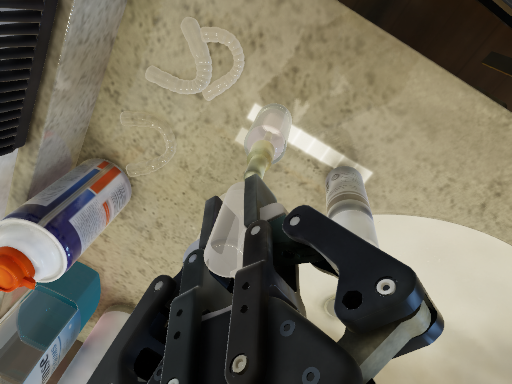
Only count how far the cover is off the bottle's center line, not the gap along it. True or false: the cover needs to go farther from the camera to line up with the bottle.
True
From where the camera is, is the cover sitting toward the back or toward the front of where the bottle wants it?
front
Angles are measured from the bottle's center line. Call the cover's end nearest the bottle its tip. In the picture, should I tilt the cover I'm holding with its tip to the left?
No
